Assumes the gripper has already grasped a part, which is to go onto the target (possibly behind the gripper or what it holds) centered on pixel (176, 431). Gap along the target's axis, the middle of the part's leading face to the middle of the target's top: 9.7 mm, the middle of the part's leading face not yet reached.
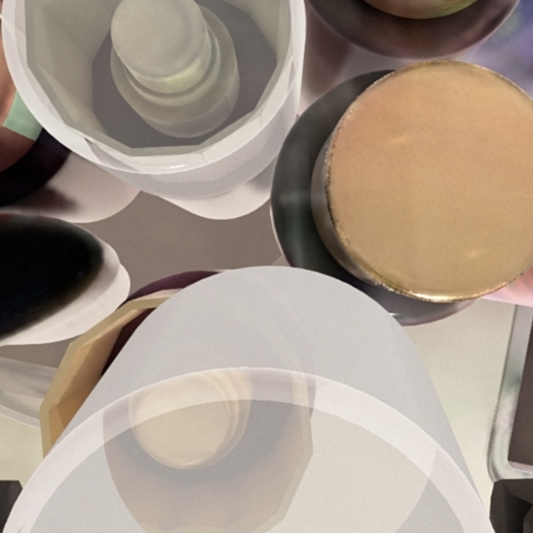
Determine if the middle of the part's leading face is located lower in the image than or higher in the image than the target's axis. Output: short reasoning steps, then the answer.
Leading end at [270, 429], target at [176, 431]
Gap along the axis ≈ 9.7 mm
Pushed straight on, it lands at [269, 416]
Its miss has a component of 13.6 px toward the top of the picture
Scale that way ≈ 6.44 px/mm
Offset = 13.6 / 6.44 = 2.1 mm
So: Higher
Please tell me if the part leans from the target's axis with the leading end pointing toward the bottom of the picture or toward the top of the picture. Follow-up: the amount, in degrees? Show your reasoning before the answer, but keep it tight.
Leading end at [270, 429]
20 mm back along its center line: [265, 493]
If it were straight, that would be at [272, 463]
The difference has a component of 31.6 px toward the bottom of the picture
At about 8.3 px/mm, that's 31.6 / 8.3 = 3.8 mm
Its back end leans asin(3.8 / 20) = 11° that way, so its leading end points toward the top of the picture
So: Up, 11°
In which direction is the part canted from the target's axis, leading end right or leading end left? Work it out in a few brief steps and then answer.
Leading end at [270, 429]
20 mm back along its center line: [265, 493]
If it were straight, that would be at [272, 463]
The difference has a component of 6.8 px left
At about 8.19 px/mm, that's 6.8 / 8.19 = 0.8 mm
Its back end leans asin(0.8 / 20) = 2° that way, so its leading end points right
So: Right
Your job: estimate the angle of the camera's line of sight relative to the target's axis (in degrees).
13°
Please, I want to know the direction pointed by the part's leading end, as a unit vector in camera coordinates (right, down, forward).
[0.00, -0.14, 0.99]
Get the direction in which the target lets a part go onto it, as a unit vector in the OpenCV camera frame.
[-0.04, 0.05, 1.00]
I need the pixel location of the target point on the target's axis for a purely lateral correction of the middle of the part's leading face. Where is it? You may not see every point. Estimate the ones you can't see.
[170, 445]
